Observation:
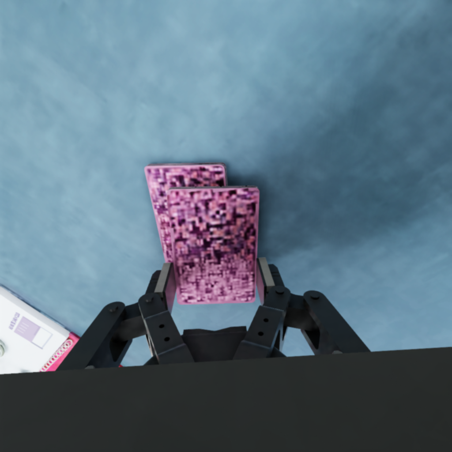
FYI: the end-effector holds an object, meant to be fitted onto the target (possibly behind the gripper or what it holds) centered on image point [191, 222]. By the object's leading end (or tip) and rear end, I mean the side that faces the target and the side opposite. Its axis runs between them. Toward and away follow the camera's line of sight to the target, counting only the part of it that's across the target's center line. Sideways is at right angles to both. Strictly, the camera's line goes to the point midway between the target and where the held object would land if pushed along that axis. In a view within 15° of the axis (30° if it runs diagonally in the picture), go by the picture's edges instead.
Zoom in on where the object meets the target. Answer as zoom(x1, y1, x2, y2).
zoom(80, 110, 340, 370)
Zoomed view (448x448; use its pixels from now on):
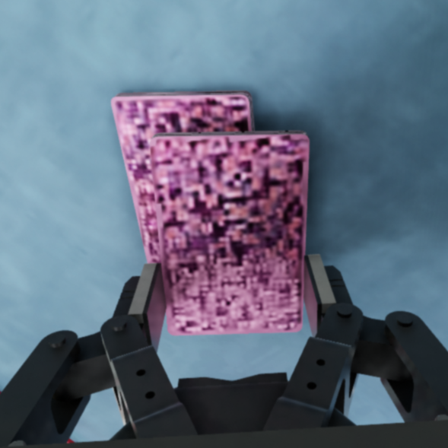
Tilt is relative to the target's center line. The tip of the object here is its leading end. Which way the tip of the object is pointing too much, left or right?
It points too much to the left.
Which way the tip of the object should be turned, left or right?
It should be turned to the right.
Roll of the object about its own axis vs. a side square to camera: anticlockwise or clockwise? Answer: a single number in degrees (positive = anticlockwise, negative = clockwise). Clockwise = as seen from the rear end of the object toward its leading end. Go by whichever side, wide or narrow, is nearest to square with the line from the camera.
2
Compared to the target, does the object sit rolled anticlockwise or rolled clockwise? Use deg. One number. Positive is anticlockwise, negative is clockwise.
-3
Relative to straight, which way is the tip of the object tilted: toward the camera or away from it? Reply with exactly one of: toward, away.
away
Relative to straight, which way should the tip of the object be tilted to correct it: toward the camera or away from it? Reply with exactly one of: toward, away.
toward
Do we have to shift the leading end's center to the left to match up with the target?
yes
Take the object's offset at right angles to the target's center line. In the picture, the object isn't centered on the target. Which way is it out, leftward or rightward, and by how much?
Rightward, 24 mm
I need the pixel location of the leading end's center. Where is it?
[232, 237]
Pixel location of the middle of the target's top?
[192, 194]
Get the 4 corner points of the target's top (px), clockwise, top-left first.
[108, 96], [249, 94], [264, 279], [148, 271]
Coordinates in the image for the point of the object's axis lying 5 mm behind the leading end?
[232, 242]
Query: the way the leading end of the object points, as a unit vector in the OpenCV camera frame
[-0.03, -0.39, 0.92]
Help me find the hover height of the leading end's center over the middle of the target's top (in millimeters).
16 mm
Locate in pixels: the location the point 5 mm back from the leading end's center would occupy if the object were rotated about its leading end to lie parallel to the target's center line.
[229, 243]
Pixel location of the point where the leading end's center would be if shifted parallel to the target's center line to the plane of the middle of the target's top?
[241, 216]
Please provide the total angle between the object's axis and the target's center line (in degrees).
16°
